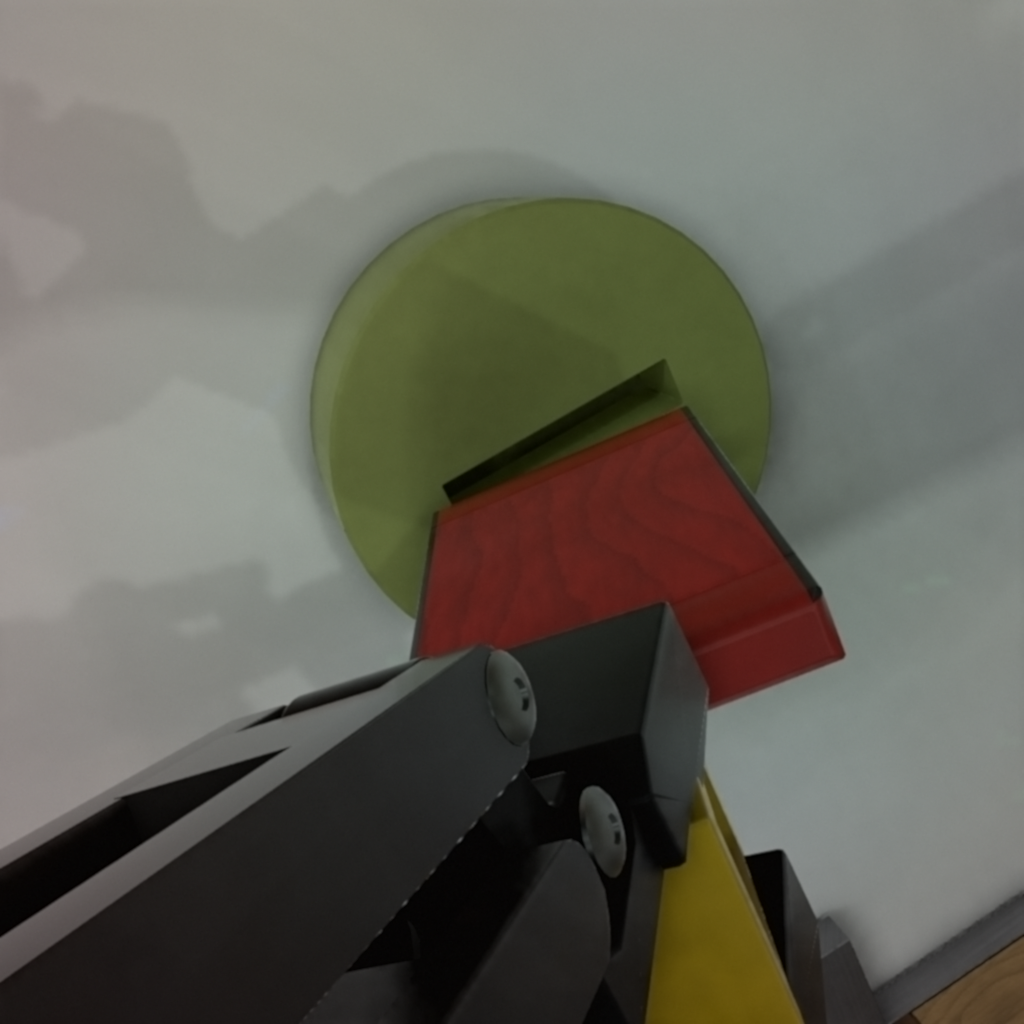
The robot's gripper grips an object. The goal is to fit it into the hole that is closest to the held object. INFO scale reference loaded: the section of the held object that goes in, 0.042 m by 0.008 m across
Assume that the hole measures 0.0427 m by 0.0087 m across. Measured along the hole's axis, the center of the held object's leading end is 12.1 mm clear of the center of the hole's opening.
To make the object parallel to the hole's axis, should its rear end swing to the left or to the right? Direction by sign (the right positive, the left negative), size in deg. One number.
16
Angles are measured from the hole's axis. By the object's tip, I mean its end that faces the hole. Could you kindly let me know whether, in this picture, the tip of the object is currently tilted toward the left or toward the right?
The tip is tilted toward the right.
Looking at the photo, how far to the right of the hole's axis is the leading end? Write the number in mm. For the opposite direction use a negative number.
-4.1
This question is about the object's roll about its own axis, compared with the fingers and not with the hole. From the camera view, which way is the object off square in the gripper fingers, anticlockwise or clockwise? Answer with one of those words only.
clockwise
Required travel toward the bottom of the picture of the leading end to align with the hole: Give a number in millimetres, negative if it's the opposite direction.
-2.9
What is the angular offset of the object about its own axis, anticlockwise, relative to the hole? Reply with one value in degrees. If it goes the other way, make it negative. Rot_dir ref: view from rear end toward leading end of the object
-2
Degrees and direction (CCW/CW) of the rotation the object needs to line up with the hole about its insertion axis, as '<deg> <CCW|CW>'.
2 CCW
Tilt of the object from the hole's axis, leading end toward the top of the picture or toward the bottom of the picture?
up
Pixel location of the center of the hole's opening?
[565, 443]
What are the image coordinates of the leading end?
[567, 480]
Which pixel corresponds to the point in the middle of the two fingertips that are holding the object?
[644, 794]
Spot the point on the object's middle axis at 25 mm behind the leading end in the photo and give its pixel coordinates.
[580, 540]
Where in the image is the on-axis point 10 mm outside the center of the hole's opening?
[587, 457]
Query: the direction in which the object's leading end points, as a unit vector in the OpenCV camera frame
[-0.02, -0.34, 0.94]
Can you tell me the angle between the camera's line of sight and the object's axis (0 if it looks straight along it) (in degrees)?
19°
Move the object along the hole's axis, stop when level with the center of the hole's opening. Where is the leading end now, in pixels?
[541, 461]
